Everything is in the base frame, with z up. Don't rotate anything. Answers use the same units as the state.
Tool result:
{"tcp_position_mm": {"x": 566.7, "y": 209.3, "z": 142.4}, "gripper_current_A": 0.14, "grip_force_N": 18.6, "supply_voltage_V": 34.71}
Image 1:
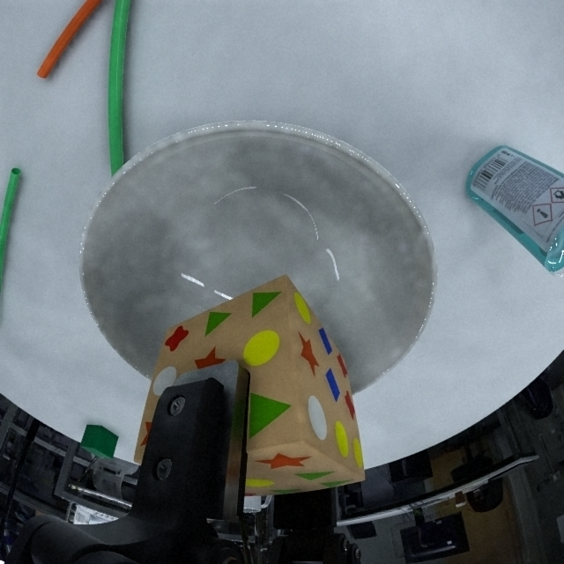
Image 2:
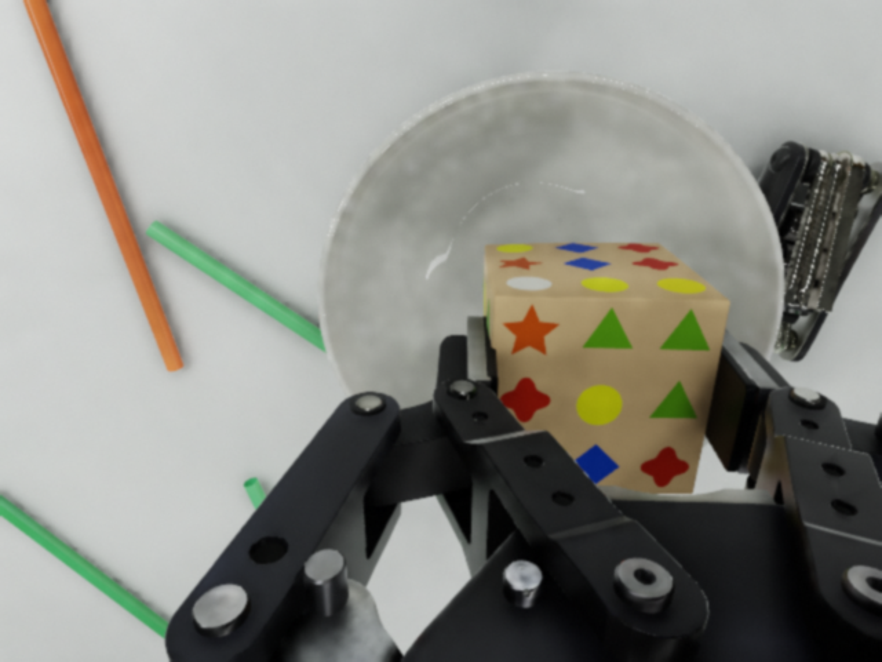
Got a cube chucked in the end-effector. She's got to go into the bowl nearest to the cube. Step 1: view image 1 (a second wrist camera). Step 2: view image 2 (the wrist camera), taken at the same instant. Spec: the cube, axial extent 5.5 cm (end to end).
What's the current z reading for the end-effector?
142.4
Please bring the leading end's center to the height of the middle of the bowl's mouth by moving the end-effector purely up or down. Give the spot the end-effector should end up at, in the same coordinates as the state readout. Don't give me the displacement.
{"x": 566.7, "y": 209.3, "z": 138.0}
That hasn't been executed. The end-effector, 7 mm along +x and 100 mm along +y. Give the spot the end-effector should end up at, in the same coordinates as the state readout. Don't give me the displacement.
{"x": 573.7, "y": 309.3, "z": 142.4}
